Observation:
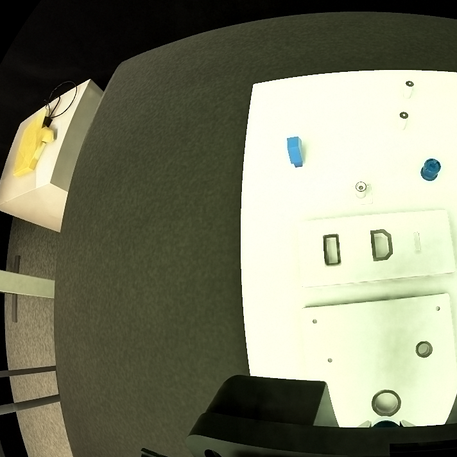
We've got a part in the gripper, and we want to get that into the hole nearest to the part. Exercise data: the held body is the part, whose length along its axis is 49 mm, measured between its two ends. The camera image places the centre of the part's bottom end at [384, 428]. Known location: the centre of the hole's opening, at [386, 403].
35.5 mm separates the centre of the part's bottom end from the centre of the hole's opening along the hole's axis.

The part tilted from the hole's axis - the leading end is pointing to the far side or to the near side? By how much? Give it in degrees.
Can't tell exactly from this view: somewhere between 12 degrees to the far side and 47 degrees to the far side. A closer look or another angle would help.

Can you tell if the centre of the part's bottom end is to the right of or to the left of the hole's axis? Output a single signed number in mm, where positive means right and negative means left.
-5.1

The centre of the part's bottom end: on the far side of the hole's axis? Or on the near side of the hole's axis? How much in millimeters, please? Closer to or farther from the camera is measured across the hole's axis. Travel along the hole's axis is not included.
far side, 4.3 mm

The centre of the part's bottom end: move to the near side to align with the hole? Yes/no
yes

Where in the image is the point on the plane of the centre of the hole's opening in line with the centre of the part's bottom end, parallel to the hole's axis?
[381, 410]
